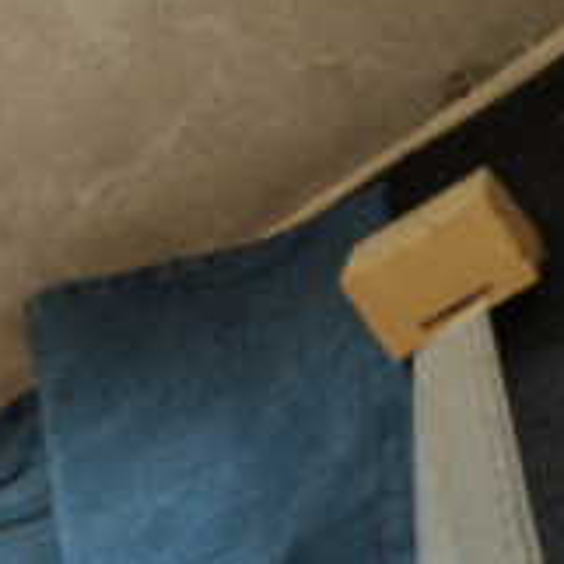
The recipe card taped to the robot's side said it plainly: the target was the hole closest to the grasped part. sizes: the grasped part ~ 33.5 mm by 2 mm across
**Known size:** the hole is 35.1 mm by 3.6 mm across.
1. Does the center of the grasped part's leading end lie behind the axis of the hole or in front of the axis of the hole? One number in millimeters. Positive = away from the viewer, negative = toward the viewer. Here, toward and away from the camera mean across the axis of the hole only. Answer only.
-5.8
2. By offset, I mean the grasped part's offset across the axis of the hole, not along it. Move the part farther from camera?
Yes
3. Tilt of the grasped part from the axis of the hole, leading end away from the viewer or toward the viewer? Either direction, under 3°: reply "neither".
neither
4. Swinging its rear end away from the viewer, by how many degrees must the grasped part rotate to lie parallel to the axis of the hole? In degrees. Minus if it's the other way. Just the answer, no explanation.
1
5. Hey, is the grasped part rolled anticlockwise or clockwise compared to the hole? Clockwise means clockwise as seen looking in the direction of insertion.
Anticlockwise
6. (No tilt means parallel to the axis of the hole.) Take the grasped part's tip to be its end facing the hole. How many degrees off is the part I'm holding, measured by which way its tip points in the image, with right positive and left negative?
-5°
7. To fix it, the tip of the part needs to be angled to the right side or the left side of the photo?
It needs to be angled to the right side.
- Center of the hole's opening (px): [457, 307]
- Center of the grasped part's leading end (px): [449, 327]
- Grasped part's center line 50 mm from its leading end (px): [456, 389]
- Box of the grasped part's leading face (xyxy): [415, 295, 482, 358]
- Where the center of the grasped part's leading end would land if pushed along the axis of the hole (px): [454, 292]
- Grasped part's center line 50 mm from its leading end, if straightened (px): [441, 389]
